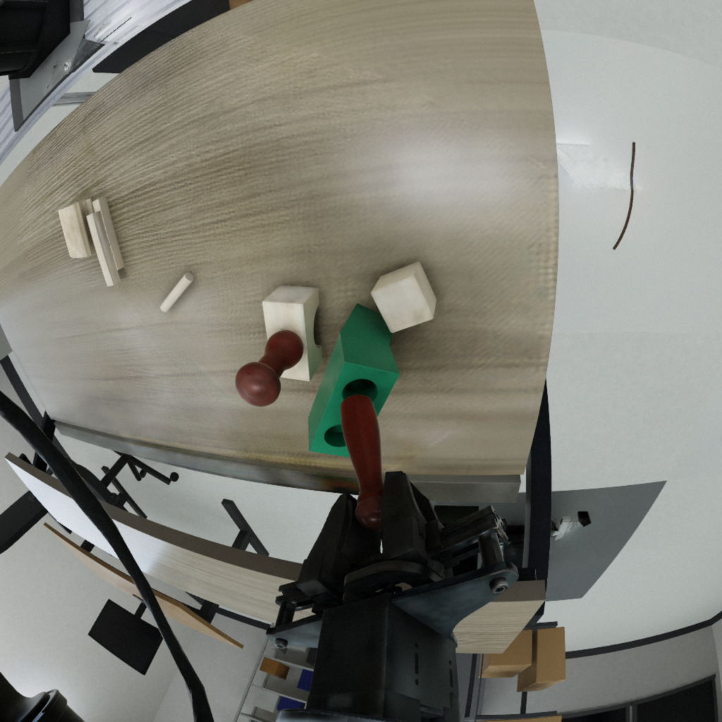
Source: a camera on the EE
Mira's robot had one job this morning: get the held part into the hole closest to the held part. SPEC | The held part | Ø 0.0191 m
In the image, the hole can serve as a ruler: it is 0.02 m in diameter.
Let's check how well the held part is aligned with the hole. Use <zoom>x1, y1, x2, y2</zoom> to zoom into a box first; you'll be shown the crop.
<zoom>260, 320, 470, 530</zoom>
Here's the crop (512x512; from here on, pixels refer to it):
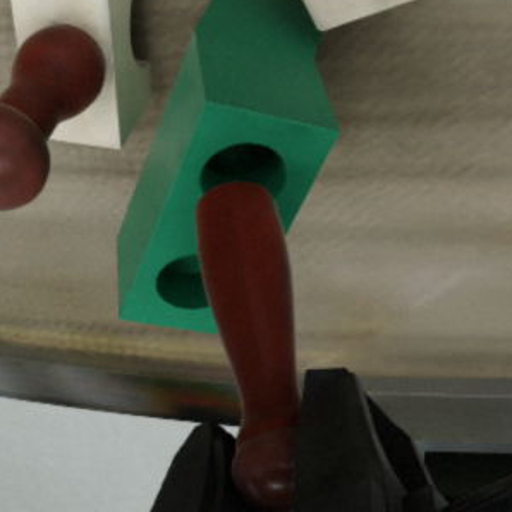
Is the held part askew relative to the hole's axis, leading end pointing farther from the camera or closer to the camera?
closer
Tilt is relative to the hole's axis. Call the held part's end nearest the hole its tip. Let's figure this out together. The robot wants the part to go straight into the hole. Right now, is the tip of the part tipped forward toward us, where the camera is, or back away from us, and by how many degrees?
Forward toward us, 7.1 degrees.
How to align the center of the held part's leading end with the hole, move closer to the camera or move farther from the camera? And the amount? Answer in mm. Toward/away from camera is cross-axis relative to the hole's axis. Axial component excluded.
2.0 mm closer
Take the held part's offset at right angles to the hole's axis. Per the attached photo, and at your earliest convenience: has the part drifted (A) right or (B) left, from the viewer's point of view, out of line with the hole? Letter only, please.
B
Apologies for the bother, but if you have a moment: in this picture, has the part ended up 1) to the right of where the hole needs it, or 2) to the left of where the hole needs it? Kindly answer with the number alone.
2
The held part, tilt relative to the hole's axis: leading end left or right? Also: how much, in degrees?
0.3° left
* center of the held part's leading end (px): [234, 206]
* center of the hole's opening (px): [243, 178]
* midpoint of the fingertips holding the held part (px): [292, 430]
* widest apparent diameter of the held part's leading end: 81 px
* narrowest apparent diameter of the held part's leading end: 52 px
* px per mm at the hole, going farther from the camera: 3.3
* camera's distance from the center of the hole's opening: 19.7 cm
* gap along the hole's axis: 6.7 mm
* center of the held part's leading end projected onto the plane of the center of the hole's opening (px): [230, 187]
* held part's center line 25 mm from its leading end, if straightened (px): [249, 288]
